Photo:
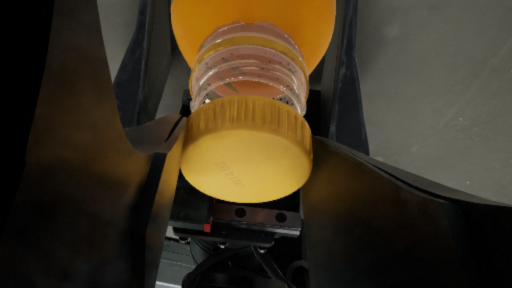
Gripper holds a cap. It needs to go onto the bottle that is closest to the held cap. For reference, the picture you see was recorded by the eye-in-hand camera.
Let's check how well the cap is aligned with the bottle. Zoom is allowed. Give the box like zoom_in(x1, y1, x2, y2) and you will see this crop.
zoom_in(160, 10, 340, 190)
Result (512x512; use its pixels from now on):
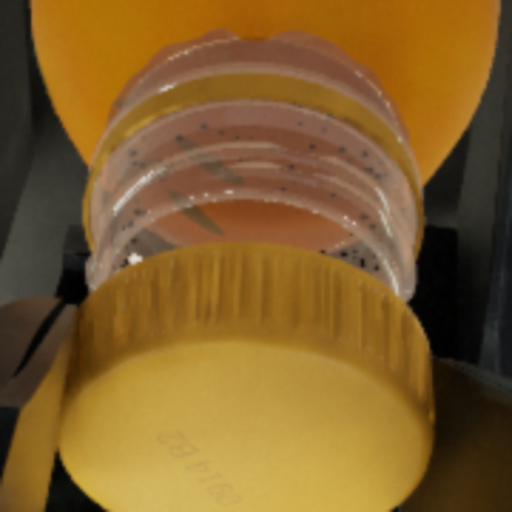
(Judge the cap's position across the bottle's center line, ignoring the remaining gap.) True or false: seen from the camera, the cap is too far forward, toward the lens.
False
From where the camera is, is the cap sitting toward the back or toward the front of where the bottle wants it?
back
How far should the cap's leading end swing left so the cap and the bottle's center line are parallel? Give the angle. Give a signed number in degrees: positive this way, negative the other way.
0
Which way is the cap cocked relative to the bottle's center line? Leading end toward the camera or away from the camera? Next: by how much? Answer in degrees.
toward, 1°
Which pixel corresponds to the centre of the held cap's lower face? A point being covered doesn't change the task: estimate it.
x=247, y=369
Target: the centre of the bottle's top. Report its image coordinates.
x=249, y=307
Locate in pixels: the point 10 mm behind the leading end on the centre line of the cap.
x=244, y=443
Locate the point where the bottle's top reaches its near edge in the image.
x=255, y=188
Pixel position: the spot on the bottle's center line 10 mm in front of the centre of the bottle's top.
x=245, y=377
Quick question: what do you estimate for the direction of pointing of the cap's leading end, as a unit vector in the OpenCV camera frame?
[0.02, -0.79, 0.62]
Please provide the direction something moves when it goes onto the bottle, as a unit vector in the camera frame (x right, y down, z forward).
[0.03, -0.78, 0.63]
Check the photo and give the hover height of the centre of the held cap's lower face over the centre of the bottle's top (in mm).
4.6 mm
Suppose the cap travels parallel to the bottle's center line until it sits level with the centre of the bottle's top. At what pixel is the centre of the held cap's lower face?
x=249, y=338
